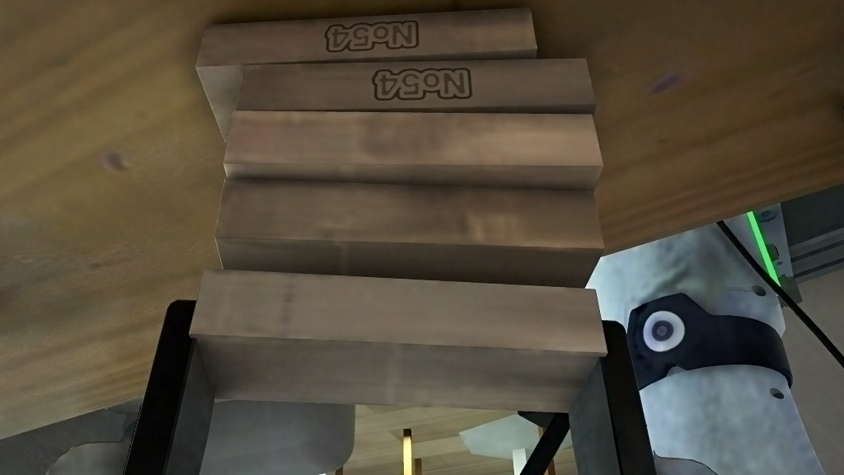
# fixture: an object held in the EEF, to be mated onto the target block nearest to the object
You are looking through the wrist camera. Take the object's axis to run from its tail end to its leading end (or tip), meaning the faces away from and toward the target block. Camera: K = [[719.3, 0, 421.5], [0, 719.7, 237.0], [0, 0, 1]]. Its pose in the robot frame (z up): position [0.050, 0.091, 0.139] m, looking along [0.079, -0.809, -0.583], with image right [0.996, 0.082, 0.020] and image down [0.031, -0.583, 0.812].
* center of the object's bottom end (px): [399, 313]
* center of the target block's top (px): [409, 277]
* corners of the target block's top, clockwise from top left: [212, 235], [607, 248], [574, 312], [230, 304]
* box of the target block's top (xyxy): [212, 235, 607, 312]
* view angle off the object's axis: 56 degrees
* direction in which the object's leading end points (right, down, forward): [0.00, -0.77, 0.64]
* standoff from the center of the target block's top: 6 mm
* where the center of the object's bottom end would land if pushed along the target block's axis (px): [399, 287]
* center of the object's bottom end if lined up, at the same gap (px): [409, 304]

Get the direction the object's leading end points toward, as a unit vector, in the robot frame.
[0.02, -0.07, -1.00]

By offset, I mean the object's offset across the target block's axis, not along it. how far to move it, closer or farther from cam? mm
closer, 4 mm

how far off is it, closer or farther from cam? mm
farther, 4 mm

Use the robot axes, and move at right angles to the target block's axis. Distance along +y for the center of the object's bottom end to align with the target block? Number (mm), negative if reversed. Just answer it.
4

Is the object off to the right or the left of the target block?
It's off to the left.

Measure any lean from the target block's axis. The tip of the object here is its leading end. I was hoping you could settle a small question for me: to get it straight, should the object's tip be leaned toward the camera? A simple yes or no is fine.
Yes

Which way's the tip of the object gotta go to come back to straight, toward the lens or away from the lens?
Toward

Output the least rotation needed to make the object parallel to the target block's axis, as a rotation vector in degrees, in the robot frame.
[4, 1, 0]

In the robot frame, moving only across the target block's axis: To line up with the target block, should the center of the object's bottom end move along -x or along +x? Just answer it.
+x

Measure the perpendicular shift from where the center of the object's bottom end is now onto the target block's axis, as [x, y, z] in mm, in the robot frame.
[1.8, 4.0, 0.0]
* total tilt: 4 degrees
